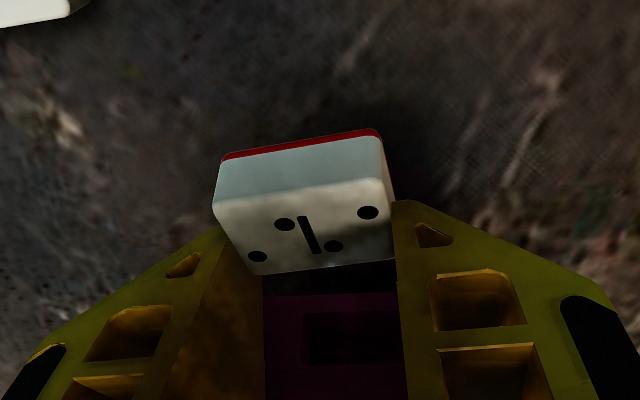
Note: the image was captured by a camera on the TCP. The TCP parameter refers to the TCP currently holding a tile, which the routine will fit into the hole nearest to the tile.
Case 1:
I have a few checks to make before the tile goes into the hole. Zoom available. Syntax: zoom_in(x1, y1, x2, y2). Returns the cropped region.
zoom_in(150, 60, 490, 400)
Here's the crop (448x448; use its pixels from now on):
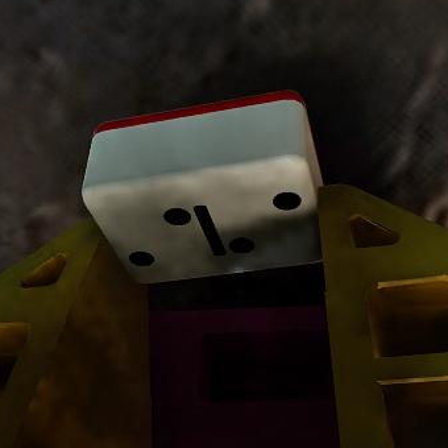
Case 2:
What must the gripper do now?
Tilt the tile's tail end 7 degrees to the right, pivoting on its leading end. Shift the tile 4.2 mm to the right and 0.8 mm toward the viewer. Then guide it straight in.
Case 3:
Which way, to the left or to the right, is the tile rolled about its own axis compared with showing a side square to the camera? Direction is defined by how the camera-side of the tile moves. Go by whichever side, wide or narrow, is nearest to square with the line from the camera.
Left
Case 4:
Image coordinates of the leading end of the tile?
(231, 239)
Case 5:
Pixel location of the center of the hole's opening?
(278, 364)
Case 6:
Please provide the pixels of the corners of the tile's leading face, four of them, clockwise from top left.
(144, 217), (324, 191), (331, 264), (135, 289)
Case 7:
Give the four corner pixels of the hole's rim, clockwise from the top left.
(201, 333), (357, 328), (364, 397), (196, 401)
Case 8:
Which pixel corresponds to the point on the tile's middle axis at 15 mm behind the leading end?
(204, 173)
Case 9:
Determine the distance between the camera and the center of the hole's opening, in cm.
13.5 cm
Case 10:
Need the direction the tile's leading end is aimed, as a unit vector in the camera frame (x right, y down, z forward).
[0.25, 0.64, 0.72]
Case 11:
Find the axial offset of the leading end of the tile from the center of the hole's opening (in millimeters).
36.3
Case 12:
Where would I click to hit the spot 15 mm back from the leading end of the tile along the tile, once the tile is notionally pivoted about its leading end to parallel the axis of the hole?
(217, 168)
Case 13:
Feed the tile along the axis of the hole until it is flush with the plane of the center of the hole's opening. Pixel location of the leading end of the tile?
(255, 364)
